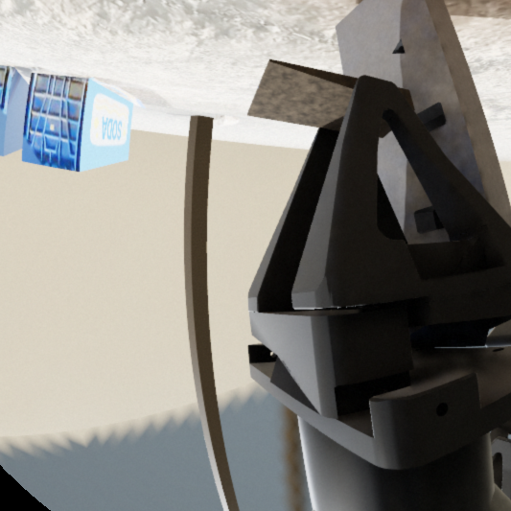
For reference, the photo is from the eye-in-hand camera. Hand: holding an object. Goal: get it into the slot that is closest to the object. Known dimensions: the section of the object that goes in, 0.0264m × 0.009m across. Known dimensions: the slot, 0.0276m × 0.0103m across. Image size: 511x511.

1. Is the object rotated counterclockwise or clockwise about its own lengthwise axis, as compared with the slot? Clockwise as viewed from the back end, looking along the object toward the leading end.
Counterclockwise

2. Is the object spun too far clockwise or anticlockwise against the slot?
anticlockwise

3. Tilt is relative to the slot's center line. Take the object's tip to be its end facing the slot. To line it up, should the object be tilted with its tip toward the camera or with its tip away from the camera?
Tilt it 13° with its tip away from the camera.

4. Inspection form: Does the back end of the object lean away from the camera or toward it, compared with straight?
The back end leans 13° away from the camera.

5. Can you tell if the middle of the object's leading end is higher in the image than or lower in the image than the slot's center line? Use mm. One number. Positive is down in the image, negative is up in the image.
-2
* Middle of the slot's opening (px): (419, 125)
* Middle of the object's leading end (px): (396, 115)
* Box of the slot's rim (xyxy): [394, 100, 446, 147]
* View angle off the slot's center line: 41°
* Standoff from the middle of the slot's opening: 14 mm
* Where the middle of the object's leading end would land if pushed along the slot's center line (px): (419, 119)
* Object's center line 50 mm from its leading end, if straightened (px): (286, 94)
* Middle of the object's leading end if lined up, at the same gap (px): (396, 121)
